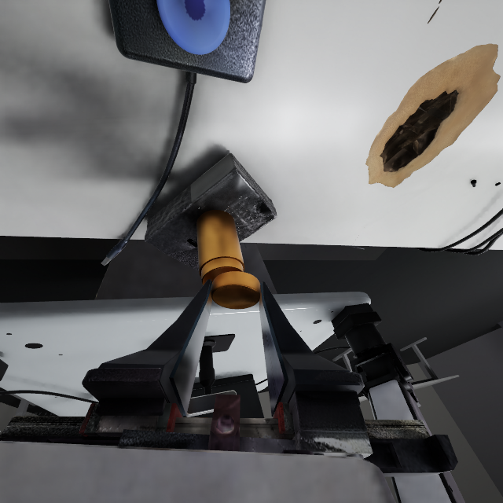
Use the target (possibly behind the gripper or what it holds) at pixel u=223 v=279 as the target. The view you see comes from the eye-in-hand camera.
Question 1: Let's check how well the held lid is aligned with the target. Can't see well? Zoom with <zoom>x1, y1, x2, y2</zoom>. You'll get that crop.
<zoom>200, 240, 300, 340</zoom>
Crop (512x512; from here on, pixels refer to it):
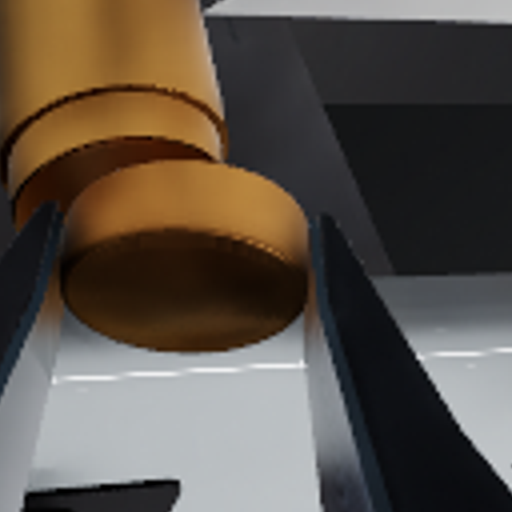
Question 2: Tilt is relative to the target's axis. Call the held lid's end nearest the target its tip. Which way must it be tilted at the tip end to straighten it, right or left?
left
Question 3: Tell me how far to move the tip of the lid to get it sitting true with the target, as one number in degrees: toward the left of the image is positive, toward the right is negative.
11°
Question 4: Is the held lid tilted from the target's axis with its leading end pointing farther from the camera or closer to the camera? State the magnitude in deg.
farther, 1°
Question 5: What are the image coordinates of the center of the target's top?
(122, 203)
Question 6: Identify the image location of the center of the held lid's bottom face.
(187, 232)
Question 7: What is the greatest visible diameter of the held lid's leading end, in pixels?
241 px
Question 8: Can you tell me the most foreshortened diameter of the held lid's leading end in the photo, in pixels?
134 px
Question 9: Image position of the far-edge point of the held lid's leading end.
(195, 294)
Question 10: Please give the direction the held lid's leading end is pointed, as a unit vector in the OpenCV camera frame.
[0.00, -0.74, 0.67]
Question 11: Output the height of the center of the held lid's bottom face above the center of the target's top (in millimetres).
6 mm
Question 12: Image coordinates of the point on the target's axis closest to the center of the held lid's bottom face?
(127, 238)
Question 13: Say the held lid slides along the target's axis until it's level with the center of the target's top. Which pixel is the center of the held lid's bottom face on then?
(181, 197)
